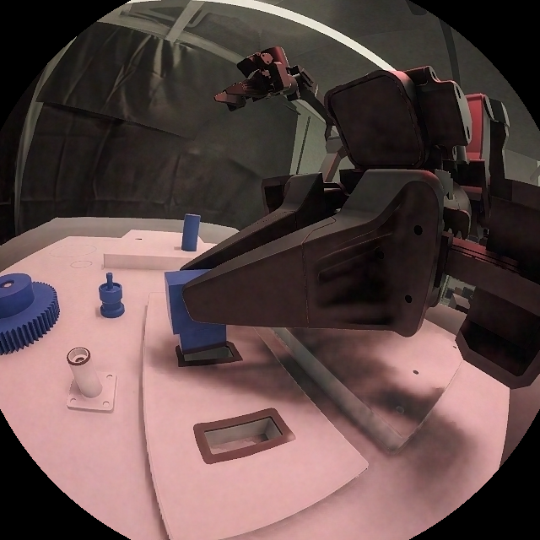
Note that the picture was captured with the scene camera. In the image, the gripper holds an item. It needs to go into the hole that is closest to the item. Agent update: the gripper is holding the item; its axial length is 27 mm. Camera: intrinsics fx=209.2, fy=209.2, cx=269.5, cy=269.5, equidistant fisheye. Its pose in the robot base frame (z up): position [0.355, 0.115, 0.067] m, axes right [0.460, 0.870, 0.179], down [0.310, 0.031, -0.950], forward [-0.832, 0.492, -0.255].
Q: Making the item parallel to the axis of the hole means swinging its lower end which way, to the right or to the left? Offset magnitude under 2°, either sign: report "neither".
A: Left
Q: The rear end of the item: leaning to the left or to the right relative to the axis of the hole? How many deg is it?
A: Left, 5°
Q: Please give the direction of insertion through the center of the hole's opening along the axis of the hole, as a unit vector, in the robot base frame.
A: [0.00, 0.00, -1.00]
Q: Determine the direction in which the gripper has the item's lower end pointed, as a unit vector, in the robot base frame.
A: [0.02, 0.09, -1.00]
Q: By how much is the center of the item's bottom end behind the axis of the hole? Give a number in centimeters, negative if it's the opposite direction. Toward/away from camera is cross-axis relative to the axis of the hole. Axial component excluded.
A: -0.04
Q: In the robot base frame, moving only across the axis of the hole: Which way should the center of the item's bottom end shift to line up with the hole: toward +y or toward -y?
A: +y
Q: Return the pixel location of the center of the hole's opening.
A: [207, 350]
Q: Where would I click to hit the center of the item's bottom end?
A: [202, 344]
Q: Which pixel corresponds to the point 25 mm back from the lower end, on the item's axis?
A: [198, 280]
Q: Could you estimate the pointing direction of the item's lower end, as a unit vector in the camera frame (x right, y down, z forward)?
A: [-0.09, 0.95, 0.29]
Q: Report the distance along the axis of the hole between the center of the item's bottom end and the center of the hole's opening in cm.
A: 0.32 cm
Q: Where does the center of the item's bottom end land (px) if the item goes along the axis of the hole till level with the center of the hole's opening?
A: [201, 350]
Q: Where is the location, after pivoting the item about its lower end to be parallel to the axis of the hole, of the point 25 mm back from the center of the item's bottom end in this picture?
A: [205, 280]
